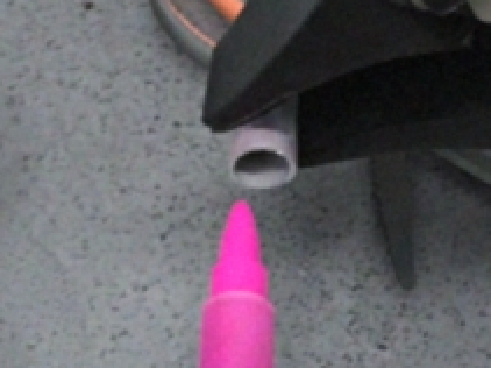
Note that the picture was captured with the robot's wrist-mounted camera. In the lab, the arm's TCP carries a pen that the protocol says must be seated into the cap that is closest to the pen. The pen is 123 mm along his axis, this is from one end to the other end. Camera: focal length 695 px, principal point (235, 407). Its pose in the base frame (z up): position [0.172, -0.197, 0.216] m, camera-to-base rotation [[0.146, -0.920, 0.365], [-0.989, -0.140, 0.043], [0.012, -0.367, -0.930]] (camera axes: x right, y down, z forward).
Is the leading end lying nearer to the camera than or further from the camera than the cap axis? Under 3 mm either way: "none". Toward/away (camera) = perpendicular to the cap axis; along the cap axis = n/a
none
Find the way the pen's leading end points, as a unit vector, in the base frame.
[0.99, 0.12, 0.06]
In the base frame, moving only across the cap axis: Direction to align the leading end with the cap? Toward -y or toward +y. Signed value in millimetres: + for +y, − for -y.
-4.2
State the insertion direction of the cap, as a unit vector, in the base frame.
[0.99, 0.12, 0.04]
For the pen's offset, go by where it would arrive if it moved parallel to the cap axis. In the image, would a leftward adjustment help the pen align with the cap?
No
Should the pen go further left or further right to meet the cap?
right
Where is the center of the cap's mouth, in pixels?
(261, 168)
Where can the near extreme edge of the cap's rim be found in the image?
(262, 149)
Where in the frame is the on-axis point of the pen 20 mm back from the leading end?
(239, 286)
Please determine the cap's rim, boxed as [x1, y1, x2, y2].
[233, 149, 289, 186]
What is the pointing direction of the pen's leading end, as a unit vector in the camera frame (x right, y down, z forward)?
[0.03, -0.95, 0.31]
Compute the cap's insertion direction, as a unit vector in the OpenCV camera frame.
[0.03, -0.94, 0.33]
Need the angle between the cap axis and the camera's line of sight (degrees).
51.9
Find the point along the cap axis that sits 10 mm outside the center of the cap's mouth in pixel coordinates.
(260, 207)
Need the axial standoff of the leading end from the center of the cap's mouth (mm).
9.5
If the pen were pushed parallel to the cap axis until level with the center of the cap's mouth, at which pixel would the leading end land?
(242, 166)
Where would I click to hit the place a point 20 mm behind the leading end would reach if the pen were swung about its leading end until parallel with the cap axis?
(239, 284)
